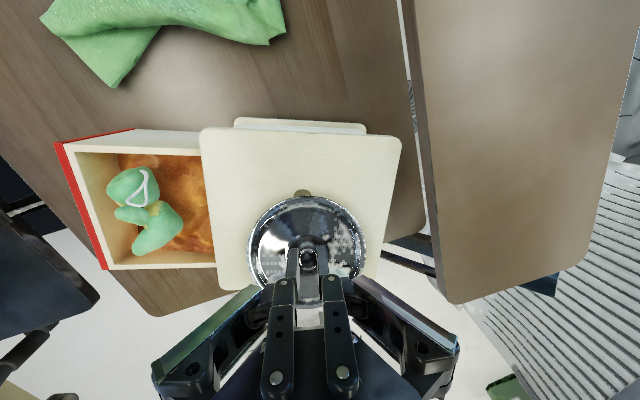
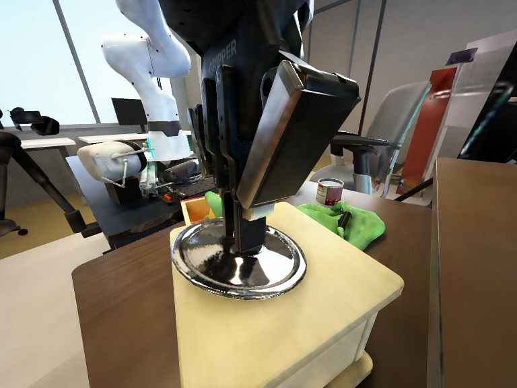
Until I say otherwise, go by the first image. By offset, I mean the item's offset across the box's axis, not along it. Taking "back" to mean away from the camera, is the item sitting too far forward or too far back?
too far back
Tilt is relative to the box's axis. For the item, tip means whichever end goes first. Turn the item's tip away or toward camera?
toward
